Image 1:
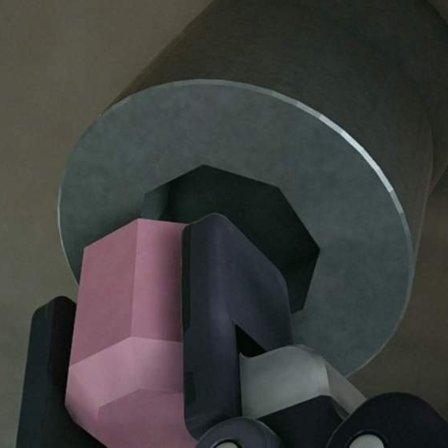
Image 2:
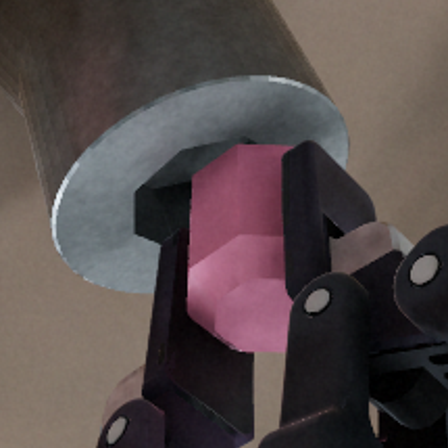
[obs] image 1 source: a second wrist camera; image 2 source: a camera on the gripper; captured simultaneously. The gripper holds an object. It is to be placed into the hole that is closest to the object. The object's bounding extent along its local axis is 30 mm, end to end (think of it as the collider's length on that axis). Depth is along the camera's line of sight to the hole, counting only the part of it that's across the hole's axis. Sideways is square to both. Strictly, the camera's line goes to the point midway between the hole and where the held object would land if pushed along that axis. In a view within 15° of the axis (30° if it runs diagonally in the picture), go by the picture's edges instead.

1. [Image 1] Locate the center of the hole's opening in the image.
(223, 251)

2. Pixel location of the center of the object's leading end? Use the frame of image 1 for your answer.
(161, 279)

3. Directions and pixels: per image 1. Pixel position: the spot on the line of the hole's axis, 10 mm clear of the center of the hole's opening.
(207, 283)

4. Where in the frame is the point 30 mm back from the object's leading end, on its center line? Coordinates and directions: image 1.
(157, 428)

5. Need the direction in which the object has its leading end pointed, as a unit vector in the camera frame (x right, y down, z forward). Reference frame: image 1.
[0.03, -0.62, 0.79]

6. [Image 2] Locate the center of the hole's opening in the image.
(209, 195)

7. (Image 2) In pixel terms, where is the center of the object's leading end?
(261, 199)

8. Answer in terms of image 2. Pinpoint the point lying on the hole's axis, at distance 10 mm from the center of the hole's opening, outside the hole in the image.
(224, 233)

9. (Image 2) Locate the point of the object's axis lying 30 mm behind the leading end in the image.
(268, 316)

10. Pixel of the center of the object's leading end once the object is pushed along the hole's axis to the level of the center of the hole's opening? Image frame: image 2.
(248, 172)

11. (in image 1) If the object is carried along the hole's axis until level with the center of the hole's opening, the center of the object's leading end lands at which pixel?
(175, 257)

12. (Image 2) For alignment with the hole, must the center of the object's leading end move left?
yes

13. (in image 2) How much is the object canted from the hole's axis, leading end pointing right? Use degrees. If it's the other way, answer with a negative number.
+14.8

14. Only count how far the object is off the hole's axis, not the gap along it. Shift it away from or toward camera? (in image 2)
Away

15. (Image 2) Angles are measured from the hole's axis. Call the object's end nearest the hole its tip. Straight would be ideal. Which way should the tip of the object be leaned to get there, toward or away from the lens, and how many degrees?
Toward the lens, 14.9°

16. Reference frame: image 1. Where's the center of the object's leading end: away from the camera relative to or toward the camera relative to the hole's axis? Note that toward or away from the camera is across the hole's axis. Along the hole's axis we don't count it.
away

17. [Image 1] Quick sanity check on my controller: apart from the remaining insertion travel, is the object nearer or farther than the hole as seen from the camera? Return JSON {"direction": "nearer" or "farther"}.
{"direction": "farther"}
